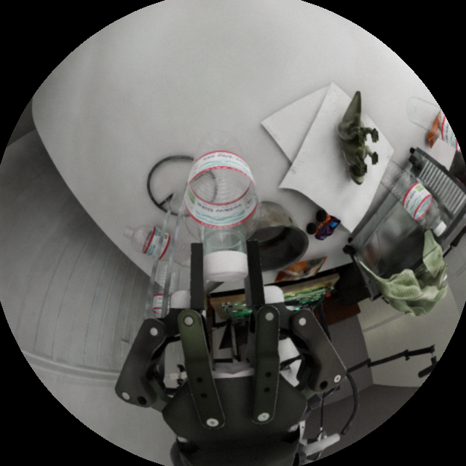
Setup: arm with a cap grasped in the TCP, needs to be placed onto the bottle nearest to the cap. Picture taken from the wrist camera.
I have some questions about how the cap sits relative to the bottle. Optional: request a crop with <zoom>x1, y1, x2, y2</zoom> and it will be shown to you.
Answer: <zoom>170, 210, 270, 310</zoom>
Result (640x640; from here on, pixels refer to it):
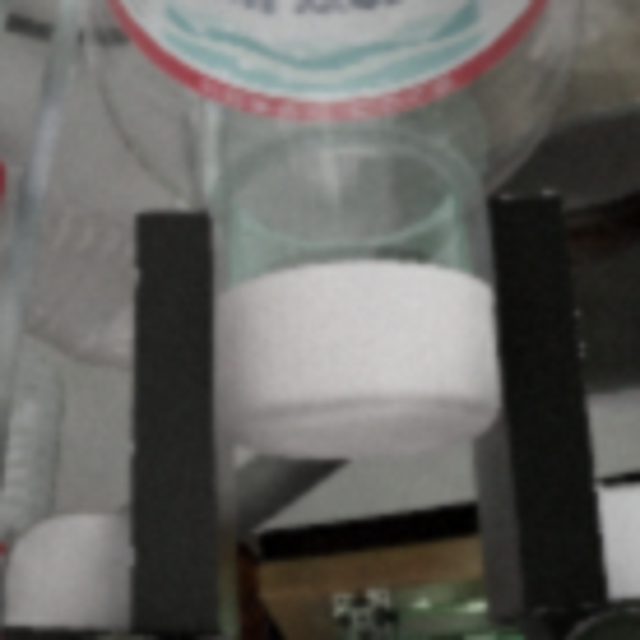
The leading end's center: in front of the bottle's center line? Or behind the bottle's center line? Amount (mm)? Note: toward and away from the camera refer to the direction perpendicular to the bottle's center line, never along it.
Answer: 0 mm
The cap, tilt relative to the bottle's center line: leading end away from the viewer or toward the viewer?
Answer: toward
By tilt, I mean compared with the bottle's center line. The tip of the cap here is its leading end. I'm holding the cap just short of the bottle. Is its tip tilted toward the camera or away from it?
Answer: Toward the camera.
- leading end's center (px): (353, 316)
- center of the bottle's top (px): (346, 228)
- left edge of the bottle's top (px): (205, 235)
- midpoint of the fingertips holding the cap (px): (348, 246)
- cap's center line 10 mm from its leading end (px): (359, 419)
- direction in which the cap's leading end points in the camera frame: [-0.07, -0.88, 0.47]
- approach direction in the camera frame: [-0.08, -0.73, 0.67]
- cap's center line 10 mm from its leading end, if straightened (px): (359, 409)
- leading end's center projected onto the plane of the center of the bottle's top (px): (348, 228)
